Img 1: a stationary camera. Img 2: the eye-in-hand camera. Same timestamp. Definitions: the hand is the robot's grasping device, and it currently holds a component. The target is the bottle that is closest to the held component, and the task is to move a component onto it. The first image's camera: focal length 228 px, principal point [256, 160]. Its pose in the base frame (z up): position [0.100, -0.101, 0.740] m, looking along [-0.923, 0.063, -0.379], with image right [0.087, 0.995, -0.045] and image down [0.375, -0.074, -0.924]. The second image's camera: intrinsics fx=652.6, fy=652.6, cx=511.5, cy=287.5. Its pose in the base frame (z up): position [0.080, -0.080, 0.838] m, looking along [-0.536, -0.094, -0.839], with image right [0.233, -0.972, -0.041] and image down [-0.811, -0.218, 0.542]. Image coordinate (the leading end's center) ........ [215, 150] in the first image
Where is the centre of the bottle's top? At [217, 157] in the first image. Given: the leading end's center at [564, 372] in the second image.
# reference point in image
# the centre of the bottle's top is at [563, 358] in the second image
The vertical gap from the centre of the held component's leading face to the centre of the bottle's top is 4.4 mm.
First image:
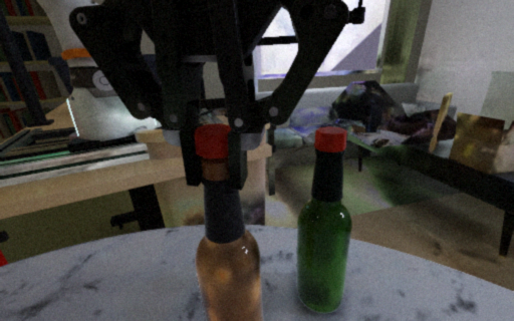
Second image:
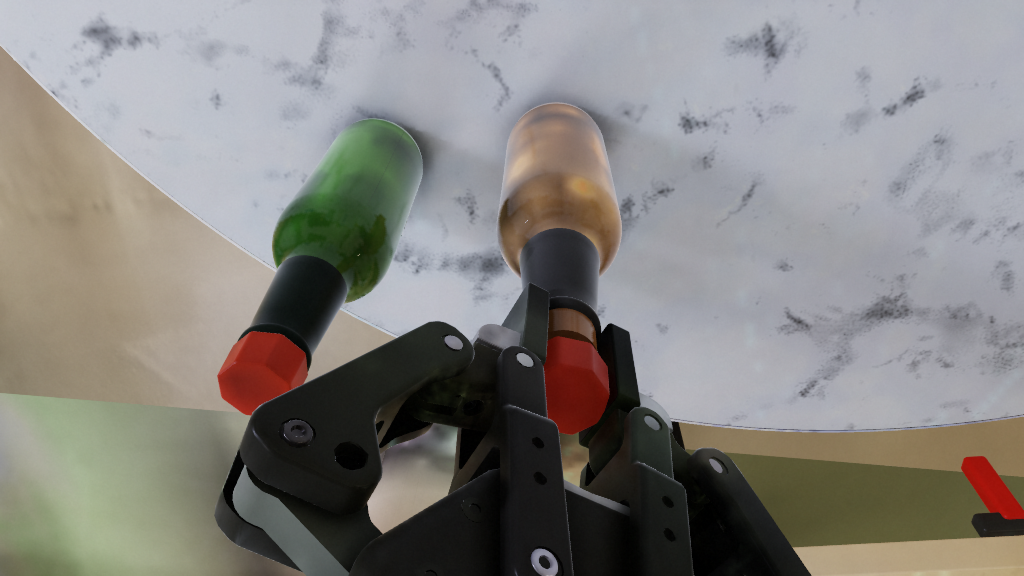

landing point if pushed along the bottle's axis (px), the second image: [563, 362]

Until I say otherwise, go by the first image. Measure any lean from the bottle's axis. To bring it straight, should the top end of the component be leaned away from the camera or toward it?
Lean it 6 degrees away from the camera.

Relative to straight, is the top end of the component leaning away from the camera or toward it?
It leans 6 degrees toward the camera.
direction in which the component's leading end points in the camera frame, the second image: [0.05, -0.45, 0.89]
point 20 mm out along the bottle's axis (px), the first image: [213, 126]
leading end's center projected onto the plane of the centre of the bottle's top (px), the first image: [216, 156]
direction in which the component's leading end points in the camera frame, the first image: [0.00, 0.88, 0.47]
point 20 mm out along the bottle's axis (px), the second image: [565, 405]
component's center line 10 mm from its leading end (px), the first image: [214, 135]

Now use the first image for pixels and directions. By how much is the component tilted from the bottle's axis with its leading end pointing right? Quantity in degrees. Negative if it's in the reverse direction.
-1

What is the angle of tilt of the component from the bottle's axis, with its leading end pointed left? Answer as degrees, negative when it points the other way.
1

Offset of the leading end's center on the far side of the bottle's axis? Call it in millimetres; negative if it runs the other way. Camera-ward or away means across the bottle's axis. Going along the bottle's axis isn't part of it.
2
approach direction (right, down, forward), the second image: [0.04, -0.54, 0.84]

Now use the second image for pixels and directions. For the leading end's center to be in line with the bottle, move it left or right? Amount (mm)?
0 mm
